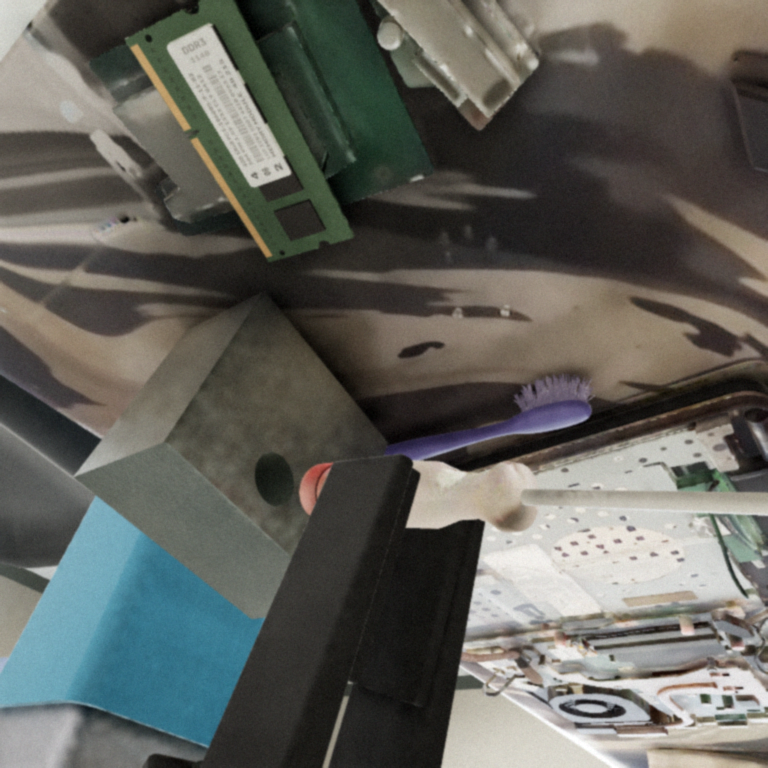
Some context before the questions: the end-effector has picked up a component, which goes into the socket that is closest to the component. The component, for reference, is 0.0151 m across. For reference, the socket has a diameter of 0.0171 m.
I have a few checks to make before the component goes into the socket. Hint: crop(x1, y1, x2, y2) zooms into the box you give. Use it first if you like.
crop(190, 330, 560, 700)
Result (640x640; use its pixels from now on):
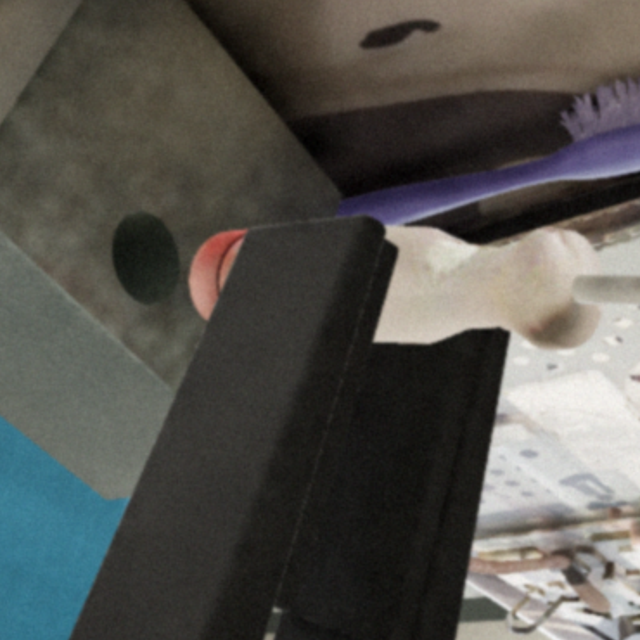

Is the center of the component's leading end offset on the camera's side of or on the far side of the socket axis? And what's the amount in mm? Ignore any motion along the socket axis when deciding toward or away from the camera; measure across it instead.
Camera's side, 11.1 mm

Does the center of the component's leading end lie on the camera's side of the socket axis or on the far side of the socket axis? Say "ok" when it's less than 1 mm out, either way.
Camera's side

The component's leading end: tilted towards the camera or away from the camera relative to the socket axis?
Away

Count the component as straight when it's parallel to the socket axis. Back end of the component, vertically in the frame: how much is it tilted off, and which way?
8°, down

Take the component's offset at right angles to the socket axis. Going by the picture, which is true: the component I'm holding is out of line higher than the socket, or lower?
lower
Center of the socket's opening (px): [147, 258]
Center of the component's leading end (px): [225, 279]
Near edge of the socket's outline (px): [113, 266]
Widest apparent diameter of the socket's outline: 97 px
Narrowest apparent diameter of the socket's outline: 66 px
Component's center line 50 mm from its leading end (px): [453, 285]
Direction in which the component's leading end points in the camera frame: [-0.63, 0.12, 0.77]
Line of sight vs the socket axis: 48 deg
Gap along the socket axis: 24.5 mm
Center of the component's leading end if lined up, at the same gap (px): [254, 226]
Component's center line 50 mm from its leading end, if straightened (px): [514, 201]
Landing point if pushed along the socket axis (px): [113, 308]
